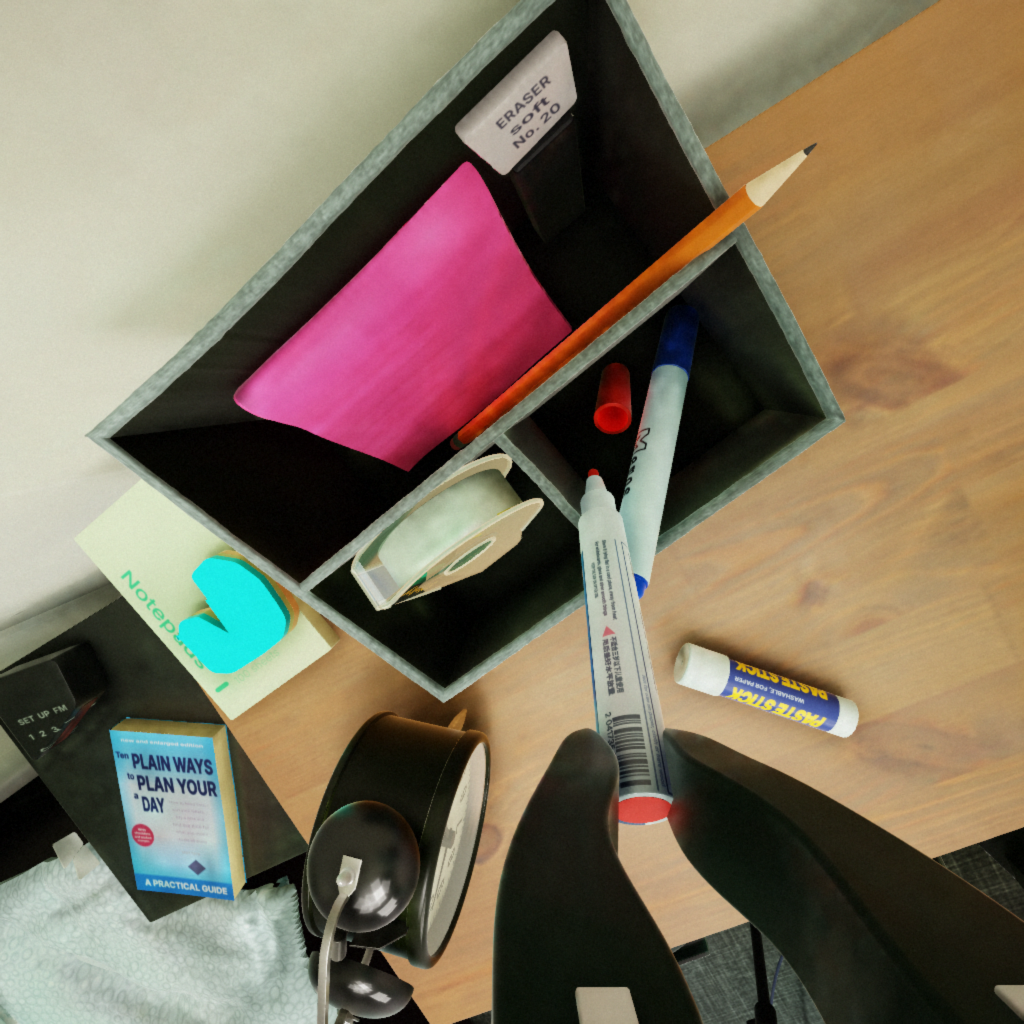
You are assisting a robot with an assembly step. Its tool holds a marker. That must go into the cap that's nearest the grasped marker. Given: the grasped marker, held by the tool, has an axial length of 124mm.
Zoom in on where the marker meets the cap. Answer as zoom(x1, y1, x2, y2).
zoom(520, 350, 710, 540)
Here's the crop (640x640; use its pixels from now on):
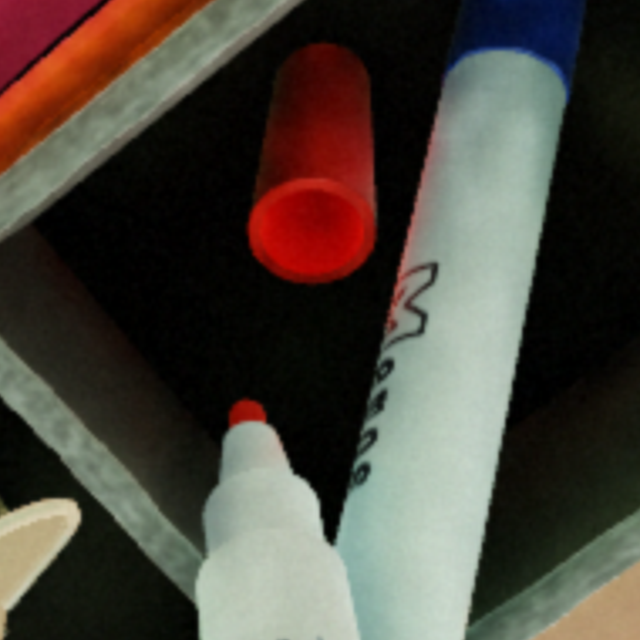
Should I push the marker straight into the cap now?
Not yet. Swing the marker's tail end 8° to the left and 2° further from the camera, pivoting on its leading end. Shift the marker 5.9 mm to the right and 4.4 mm nearer to the camera. Then slide it straight in.
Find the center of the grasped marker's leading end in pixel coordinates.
(245, 410)
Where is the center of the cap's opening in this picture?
(311, 232)
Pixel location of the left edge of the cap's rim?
(260, 229)
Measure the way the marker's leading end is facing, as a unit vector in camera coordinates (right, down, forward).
[0.02, -0.65, 0.76]
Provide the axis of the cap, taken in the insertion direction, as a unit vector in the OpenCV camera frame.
[0.16, -0.67, 0.72]
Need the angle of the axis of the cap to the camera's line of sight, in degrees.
34
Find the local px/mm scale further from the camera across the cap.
7.0
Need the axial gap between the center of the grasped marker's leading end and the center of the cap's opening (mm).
29.4
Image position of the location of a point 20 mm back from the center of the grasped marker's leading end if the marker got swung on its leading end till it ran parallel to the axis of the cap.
(234, 529)
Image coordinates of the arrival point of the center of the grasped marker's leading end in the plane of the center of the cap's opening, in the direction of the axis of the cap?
(260, 259)
